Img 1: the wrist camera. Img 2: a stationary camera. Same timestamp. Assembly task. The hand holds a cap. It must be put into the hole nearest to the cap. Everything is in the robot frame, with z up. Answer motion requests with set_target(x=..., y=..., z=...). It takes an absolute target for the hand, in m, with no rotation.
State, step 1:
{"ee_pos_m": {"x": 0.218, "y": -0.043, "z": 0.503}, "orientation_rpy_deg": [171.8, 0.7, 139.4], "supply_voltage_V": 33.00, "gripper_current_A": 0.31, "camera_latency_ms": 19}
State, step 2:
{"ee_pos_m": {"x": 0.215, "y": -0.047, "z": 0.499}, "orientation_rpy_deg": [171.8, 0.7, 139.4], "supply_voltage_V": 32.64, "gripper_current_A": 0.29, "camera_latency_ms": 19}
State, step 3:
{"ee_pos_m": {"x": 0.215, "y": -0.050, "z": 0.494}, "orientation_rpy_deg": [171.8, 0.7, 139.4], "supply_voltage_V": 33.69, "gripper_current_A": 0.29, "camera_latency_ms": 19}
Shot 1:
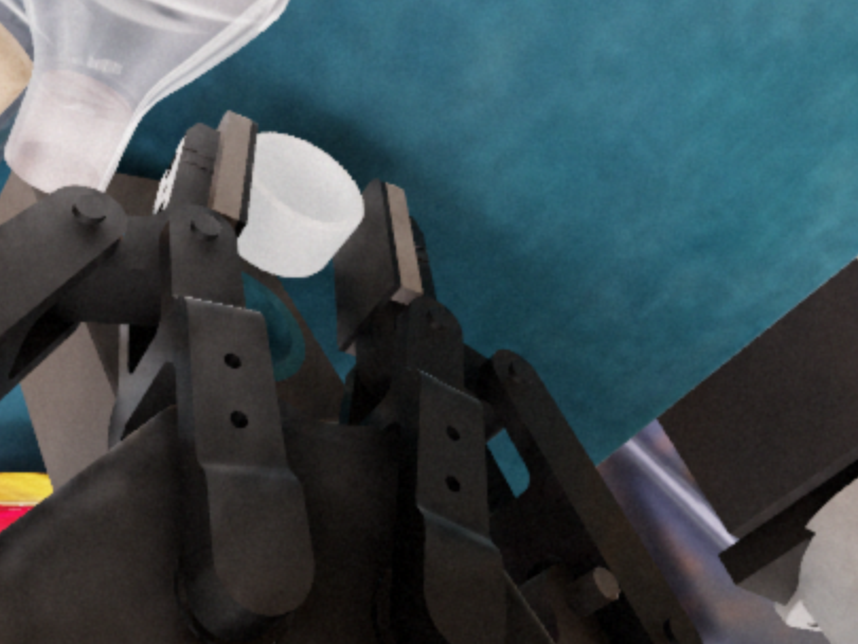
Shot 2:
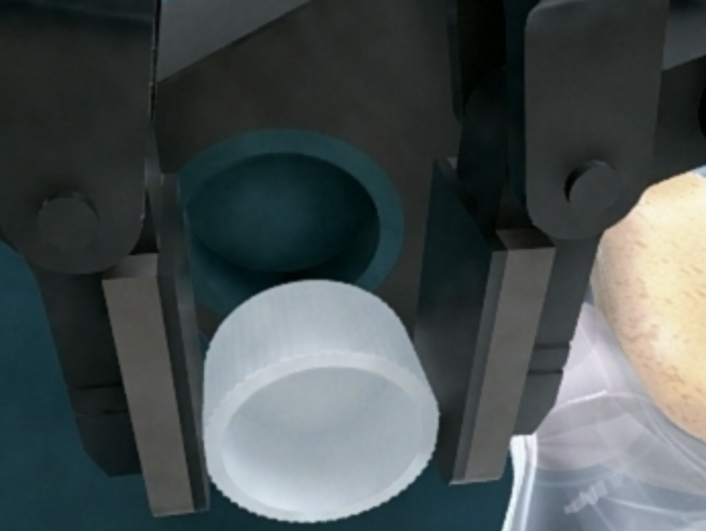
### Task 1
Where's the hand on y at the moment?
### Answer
-0.050

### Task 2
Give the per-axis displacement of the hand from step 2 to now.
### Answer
{"x": 0.000, "y": -0.003, "z": -0.005}

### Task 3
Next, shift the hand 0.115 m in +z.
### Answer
set_target(x=0.215, y=-0.050, z=0.609)
